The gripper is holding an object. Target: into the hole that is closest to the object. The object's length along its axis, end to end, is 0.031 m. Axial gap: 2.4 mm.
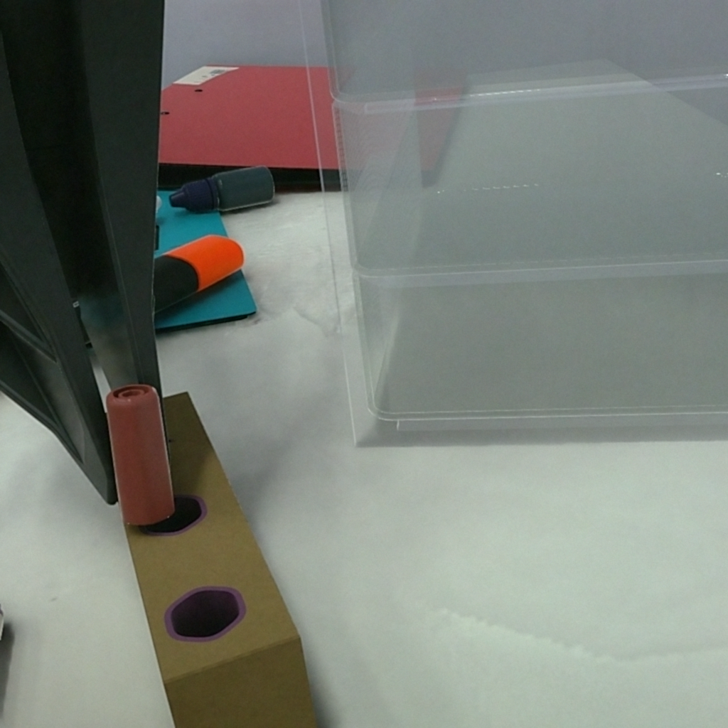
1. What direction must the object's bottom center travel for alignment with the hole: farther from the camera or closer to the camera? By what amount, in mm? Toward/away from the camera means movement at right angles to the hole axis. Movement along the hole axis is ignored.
0.4 mm farther

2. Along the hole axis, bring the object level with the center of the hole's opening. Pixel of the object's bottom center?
(150, 521)

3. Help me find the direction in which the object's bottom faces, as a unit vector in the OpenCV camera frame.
[0.05, 0.95, 0.31]

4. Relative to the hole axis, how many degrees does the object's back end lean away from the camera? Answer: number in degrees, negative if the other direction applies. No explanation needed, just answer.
8

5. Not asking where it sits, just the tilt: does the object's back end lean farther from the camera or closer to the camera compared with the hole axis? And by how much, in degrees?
8° farther

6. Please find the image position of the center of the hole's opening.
(172, 514)

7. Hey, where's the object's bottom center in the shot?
(148, 513)
